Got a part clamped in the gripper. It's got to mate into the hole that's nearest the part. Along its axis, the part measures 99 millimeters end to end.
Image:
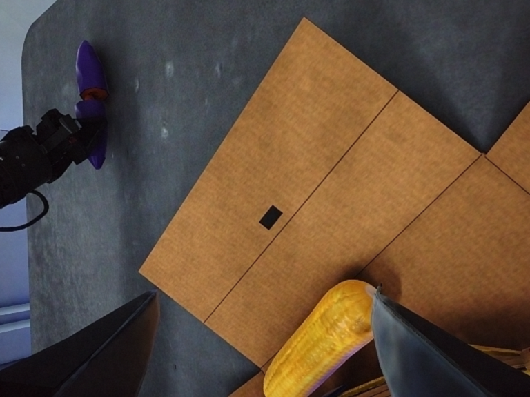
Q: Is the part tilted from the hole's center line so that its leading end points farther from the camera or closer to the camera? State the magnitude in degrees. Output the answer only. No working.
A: 5° closer
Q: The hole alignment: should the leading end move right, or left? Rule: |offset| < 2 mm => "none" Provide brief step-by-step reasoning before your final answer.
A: Leading end at (88, 95), hole at (94, 95)
Gap along the axis ≈ 0.6 mm
Pushed straight in, it lands at (88, 95)
Its miss has a component of 5.7 px left
Scale that way ≈ 0.84 px/mm
Offset = 5.7 / 0.84 = 6.8 mm
So: right
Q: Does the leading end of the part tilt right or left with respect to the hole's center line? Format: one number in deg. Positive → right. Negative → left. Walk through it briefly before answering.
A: Leading end at (88, 95)
50 mm back along its center line: (93, 131)
If it were straight, that would be at (95, 130)
The difference has a component of 2.3 px left
At about 0.86 px/mm, that's 2.3 / 0.86 = 2.7 mm
Its rear end leans asin(2.7 / 50) = 3° that way, so its leading end points right
So: +3
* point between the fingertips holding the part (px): (99, 125)
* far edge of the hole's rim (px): (95, 98)
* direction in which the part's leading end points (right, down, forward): [-0.20, -0.95, 0.21]
